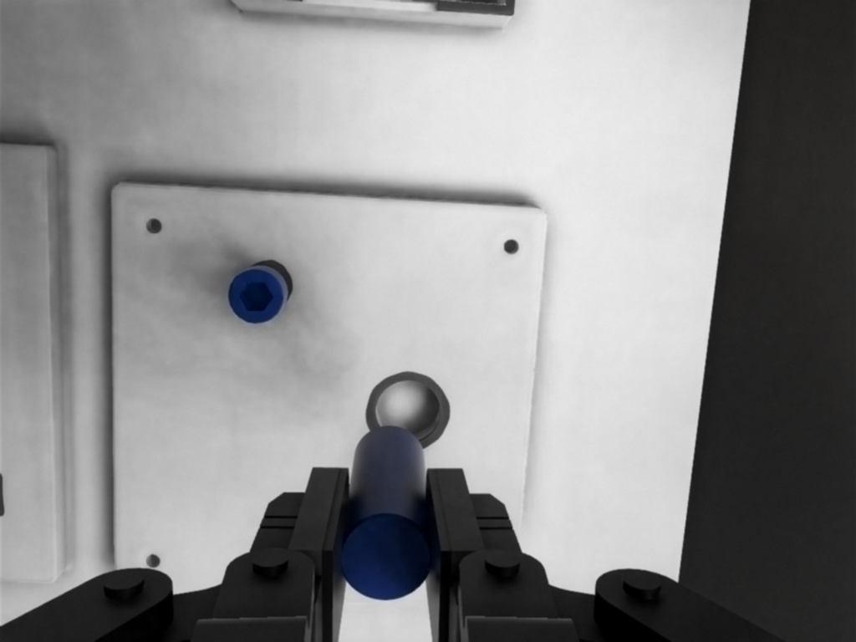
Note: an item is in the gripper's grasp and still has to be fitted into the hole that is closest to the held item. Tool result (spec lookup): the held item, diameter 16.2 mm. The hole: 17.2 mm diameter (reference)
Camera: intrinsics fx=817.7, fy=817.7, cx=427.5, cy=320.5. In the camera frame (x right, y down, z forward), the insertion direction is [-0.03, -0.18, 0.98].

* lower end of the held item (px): (389, 458)
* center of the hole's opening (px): (408, 412)
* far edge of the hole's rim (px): (407, 443)
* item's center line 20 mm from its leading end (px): (388, 492)
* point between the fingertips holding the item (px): (386, 531)
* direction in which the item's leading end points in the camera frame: [-0.03, -0.19, 0.98]
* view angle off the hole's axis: 17 degrees
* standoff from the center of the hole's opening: 2.7 cm
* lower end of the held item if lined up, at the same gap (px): (408, 446)
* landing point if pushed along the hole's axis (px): (391, 423)
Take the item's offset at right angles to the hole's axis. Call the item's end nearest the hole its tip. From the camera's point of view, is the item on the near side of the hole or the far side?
The far side.
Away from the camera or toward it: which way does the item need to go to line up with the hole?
toward
